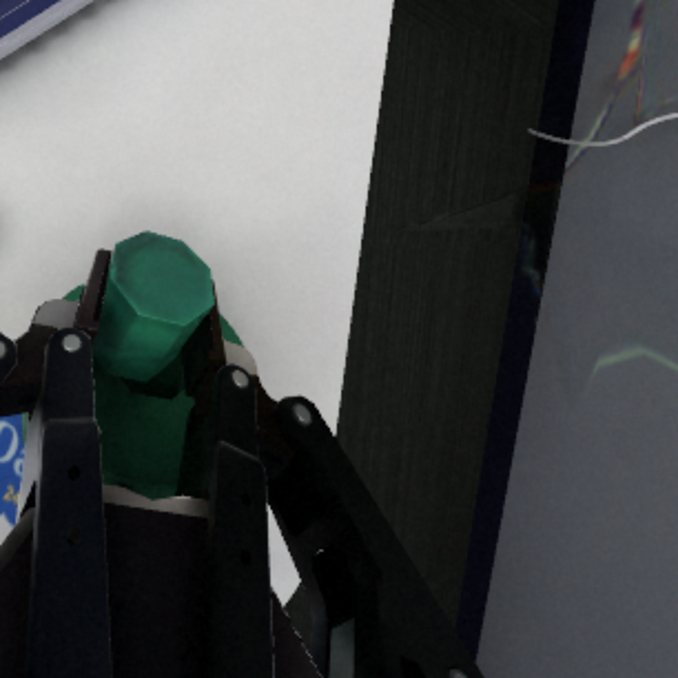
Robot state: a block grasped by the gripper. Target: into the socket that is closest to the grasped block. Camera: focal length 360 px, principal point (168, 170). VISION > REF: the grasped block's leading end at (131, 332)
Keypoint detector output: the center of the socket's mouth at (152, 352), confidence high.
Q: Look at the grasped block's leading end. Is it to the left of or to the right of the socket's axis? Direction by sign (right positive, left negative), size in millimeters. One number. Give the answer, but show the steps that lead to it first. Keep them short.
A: Leading end at (131, 332), socket at (152, 352)
Gap along the axis ≈ 10.4 mm
Pushed straight in, it lands at (125, 349)
Its miss has a component of 26.5 px left
Scale that way ≈ 2.37 px/mm
Offset = 26.5 / 2.37 = 11.2 mm
So: -11.2

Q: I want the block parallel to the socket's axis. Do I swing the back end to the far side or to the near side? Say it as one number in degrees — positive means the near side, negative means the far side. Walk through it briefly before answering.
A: If it were straight, the block would be seen about 42° from end-on
It's seen about 34° from end-on
Its back end leans 42 - 34 = 8° to the near side, so its leading end points to the far side
So: -8

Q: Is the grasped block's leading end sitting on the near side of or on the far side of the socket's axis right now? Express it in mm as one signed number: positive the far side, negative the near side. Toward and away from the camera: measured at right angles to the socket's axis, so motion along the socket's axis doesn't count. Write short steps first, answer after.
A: Leading end at (131, 332), socket at (152, 352)
Gap along the axis ≈ 10.4 mm
Pushed straight in, it lands at (125, 349)
Its miss has a component of 8.3 px to the near side
Scale that way ≈ 2.01 px/mm
Offset = 8.3 / 2.01 = 4.1 mm
So: -4.1

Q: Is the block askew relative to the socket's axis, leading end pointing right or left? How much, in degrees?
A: 5° left

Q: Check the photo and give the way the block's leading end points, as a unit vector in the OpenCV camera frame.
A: [-0.34, 0.78, 0.53]

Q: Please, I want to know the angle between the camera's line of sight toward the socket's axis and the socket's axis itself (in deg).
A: 41
